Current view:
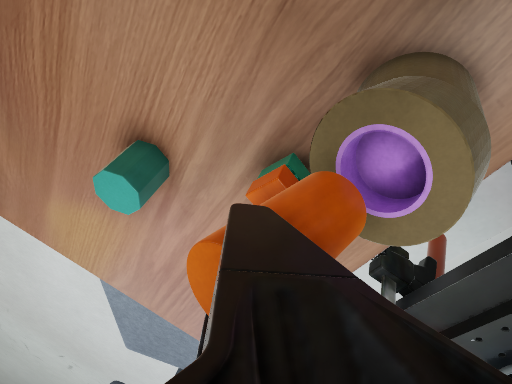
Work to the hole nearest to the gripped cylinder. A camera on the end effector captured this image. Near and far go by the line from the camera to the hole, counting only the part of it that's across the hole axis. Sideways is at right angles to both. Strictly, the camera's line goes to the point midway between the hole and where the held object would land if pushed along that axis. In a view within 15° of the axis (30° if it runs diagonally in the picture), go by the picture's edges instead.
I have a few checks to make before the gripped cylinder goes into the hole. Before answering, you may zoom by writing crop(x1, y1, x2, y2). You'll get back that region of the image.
crop(270, 60, 480, 270)
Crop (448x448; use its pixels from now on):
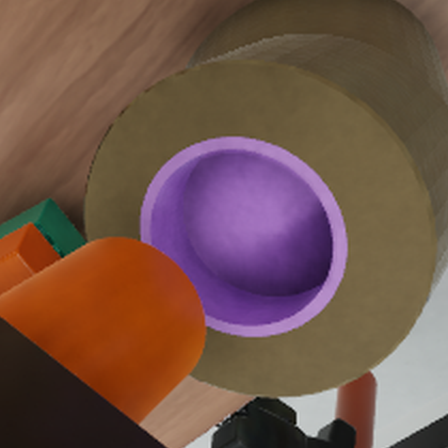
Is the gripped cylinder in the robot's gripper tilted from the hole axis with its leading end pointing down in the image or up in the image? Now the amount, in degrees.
Down, 1°
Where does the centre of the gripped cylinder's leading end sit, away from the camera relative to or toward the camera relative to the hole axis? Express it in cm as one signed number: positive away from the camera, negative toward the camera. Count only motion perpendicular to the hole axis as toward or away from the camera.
1.46
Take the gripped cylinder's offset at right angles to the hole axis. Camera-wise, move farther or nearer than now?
Nearer
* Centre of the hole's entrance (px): (235, 240)
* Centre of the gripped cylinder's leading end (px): (129, 313)
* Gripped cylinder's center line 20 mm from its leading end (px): (69, 360)
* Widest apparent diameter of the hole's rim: 189 px
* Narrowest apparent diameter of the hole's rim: 169 px
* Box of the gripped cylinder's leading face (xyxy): [59, 235, 207, 387]
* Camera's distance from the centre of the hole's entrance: 15.2 cm
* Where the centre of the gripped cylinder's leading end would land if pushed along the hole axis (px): (175, 276)
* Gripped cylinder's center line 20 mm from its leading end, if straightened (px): (69, 361)
